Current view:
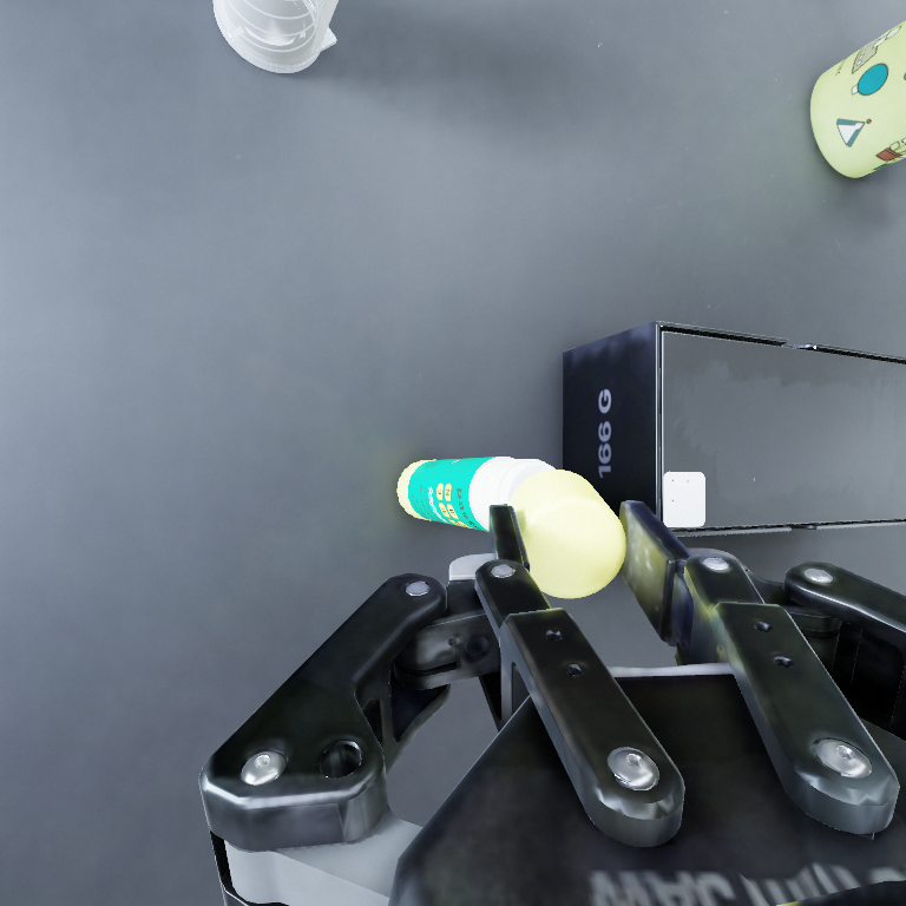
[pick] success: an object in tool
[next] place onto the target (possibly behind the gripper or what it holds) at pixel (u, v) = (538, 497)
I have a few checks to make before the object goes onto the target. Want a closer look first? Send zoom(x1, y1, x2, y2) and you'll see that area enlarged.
zoom(460, 420, 650, 610)
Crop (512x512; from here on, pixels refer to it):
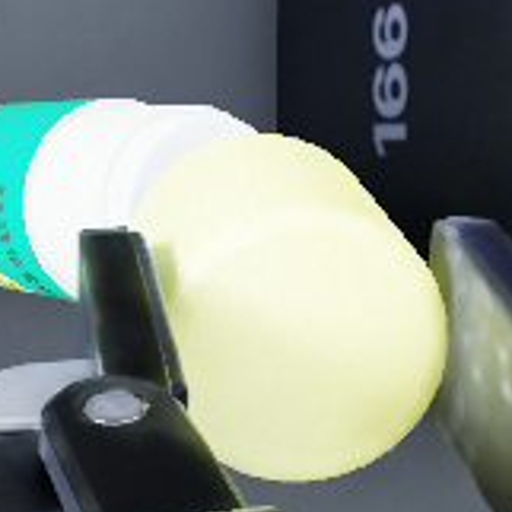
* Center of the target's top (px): (211,209)
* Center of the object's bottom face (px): (253,256)
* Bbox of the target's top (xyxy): [126, 112, 293, 307]
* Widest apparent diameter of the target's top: 196 px
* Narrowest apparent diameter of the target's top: 166 px
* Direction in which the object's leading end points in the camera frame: [-0.01, -0.23, 0.97]
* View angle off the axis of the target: 32°
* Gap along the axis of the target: 11.6 mm
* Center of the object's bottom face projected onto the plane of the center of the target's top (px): (201,250)
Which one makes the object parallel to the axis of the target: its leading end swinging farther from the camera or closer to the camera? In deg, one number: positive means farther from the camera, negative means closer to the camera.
-22
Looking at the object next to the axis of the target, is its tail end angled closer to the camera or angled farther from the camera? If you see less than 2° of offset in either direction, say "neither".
Closer
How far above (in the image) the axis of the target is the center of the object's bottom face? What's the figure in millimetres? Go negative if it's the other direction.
-5.4
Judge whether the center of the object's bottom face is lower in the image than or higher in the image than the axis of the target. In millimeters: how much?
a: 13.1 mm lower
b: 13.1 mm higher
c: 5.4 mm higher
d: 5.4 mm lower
d
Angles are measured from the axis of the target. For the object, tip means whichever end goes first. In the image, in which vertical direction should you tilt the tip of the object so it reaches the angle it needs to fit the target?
Down
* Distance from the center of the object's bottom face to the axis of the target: 5.5 mm
